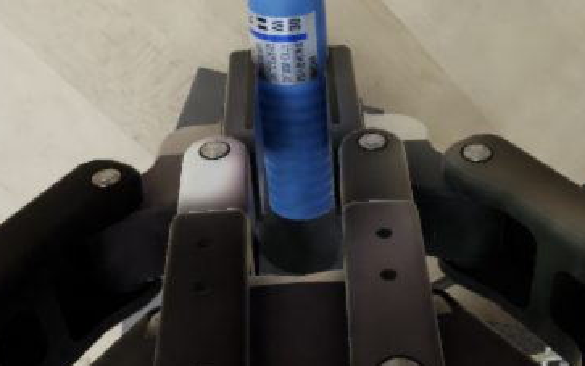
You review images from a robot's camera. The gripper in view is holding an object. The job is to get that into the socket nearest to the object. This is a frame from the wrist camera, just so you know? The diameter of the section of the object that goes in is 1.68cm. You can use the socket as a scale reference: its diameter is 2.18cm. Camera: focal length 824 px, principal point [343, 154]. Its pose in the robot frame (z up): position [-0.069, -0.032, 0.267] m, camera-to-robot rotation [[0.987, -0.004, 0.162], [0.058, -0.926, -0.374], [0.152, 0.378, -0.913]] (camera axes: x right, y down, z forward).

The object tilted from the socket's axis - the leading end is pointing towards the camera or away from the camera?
towards
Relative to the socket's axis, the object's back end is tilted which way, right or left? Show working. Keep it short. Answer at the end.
Leading end at [302, 200]
50 mm back along its center line: [287, 14]
If it were straight, that would be at [345, 42]
The difference has a component of 64.8 px left
At about 4.75 px/mm, that's 64.8 / 4.75 = 13.6 mm
Its back end leans asin(13.6 / 50) = 16° that way, so its leading end points right
So: left
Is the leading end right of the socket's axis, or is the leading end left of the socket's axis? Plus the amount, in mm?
1.9 mm left
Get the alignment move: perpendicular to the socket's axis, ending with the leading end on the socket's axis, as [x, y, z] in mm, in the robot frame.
[-0.4, -3.2, 7.3]
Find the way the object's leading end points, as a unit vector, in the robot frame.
[0.13, -0.97, -0.19]
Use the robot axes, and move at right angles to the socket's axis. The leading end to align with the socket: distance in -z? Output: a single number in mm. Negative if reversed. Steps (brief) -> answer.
Move right ≈ 1.9 mm, along [0.95, -0.20, 0.22]
Move away from the camera ≈ -7.7 mm, along [0.28, 0.36, -0.89]
z: 1.9 × 0.22 + -7.7 × -0.89 = 7.3 mm
So: -7.3
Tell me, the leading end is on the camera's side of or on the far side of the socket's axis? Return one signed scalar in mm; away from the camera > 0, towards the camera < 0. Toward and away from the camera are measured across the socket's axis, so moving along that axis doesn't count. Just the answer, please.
+7.7
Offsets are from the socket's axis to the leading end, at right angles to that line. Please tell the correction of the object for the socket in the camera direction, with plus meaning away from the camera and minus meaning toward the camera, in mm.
-7.7 mm
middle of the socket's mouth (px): [300, 239]
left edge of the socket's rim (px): [257, 227]
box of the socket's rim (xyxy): [256, 205, 343, 275]
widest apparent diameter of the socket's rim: 88 px
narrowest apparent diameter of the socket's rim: 68 px
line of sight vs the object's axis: 53°
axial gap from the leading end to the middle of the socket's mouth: 5.6 mm
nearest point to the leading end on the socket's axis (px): [304, 224]
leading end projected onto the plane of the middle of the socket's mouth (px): [298, 214]
